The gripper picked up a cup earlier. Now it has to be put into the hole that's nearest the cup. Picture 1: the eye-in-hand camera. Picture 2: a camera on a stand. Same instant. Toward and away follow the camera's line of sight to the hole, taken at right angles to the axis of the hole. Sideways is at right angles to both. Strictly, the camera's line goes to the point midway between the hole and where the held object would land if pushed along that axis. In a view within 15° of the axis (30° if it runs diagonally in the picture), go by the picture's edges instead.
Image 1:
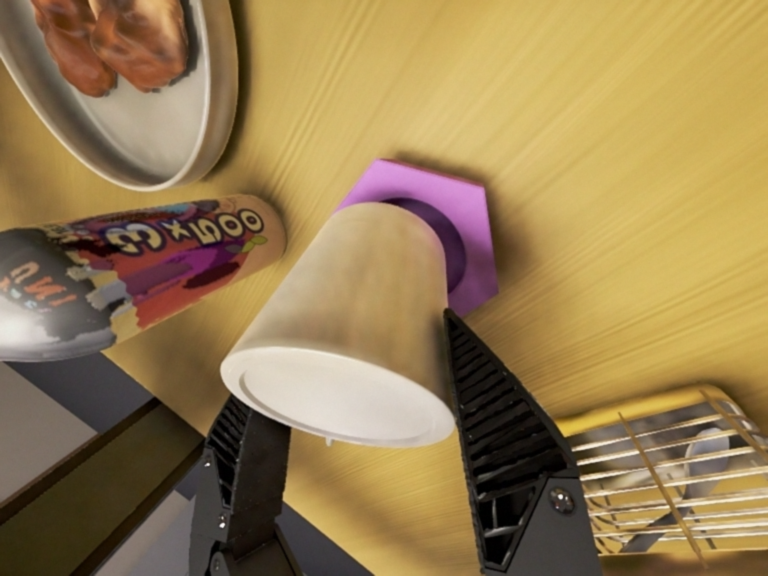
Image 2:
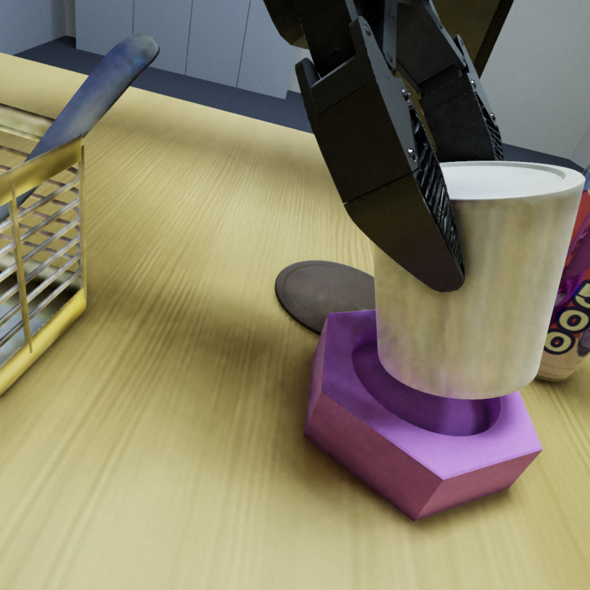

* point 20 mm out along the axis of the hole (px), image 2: (441, 345)
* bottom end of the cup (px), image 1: (381, 259)
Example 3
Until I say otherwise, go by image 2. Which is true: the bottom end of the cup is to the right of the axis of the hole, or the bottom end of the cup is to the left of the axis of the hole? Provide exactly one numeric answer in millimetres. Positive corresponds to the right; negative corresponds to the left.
+8
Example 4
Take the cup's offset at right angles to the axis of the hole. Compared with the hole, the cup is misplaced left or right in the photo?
Right
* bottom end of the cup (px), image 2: (454, 356)
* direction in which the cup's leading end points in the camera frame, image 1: [0.16, -0.71, 0.69]
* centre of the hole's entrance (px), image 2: (425, 373)
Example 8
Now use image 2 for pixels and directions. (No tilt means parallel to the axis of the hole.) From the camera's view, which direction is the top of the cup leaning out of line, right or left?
Left
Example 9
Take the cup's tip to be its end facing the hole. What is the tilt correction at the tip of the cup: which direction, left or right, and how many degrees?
Left, 21°
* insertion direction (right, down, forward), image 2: [-0.24, 0.80, 0.55]
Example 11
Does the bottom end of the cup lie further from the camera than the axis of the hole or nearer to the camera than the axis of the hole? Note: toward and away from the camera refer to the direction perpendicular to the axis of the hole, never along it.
further
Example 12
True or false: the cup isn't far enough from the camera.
False
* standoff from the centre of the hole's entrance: 13 mm
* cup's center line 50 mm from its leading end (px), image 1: (363, 324)
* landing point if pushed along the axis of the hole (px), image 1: (387, 252)
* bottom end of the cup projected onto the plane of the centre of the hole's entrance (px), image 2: (443, 374)
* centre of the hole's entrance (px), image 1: (402, 260)
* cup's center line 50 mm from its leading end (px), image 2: (460, 265)
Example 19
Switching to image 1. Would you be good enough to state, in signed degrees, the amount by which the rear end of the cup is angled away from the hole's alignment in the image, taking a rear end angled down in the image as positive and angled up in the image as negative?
+20°
